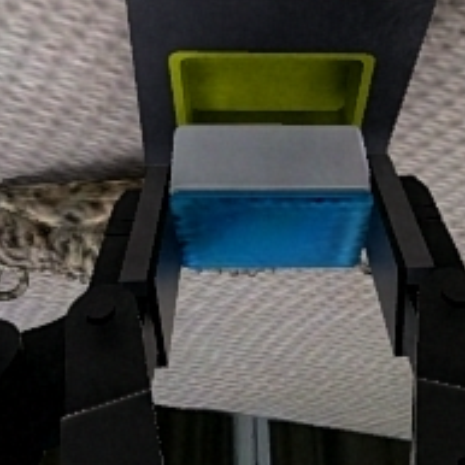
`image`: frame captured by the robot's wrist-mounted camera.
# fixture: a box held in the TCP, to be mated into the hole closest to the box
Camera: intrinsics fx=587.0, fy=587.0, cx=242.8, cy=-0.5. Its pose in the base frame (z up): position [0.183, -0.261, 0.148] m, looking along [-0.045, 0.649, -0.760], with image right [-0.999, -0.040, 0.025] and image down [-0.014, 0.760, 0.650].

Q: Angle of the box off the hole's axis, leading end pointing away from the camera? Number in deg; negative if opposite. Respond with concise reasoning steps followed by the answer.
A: If it were straight, the box would be seen about 56° from end-on
It's seen about 56° from end-on
Its tail end leans 56 - 56 = 0°
Final answer: 0
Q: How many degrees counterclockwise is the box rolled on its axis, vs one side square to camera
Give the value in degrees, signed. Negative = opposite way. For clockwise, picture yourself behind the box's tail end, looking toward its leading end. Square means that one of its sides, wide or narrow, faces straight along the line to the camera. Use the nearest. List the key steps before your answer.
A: Across its leading end, its midline runs from [178, 162] to [354, 162]
Square to the camera, that would run from [179, 166] to [355, 157]
So it's rolled about 5° clockwise
Final answer: -5
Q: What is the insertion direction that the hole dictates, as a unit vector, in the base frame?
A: [0.00, 0.00, -1.00]
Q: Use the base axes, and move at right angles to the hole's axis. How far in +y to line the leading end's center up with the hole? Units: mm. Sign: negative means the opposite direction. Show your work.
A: Move right ≈ 2.0 mm, along [-0.99, -0.11, 0.00]
Move away from the camera ≈ -2.9 mm, along [-0.11, 0.99, 0.00]
y: 2.0 × -0.11 + -2.9 × 0.99 = -3.1 mm
Final answer: -3.1
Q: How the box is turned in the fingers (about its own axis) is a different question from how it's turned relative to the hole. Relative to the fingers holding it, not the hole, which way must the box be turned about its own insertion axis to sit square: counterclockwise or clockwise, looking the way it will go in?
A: Counterclockwise
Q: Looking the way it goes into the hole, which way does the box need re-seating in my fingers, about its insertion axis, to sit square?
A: Counterclockwise
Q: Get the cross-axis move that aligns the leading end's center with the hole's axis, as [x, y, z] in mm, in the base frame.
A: [-1.6, -3.1, 0.0]
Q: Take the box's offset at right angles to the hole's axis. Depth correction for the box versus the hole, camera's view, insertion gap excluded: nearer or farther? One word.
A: nearer
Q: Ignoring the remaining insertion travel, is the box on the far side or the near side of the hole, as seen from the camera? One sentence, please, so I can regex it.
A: It is on the far side.
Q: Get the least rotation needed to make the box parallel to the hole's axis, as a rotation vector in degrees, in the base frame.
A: [0, 0, 0]
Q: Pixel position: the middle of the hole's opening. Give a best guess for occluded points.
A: [270, 103]
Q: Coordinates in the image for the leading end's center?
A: [267, 162]
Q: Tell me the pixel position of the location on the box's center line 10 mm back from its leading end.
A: [269, 197]
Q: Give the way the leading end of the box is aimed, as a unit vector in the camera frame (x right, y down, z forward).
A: [-0.02, -0.65, 0.76]
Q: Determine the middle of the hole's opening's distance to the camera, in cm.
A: 16.2 cm
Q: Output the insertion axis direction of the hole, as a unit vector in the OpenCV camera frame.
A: [-0.03, -0.65, 0.76]
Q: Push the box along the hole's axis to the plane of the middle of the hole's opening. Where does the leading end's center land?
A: [263, 110]
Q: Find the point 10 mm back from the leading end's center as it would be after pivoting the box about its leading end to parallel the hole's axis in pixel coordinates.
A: [269, 197]
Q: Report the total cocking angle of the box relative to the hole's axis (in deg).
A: 0
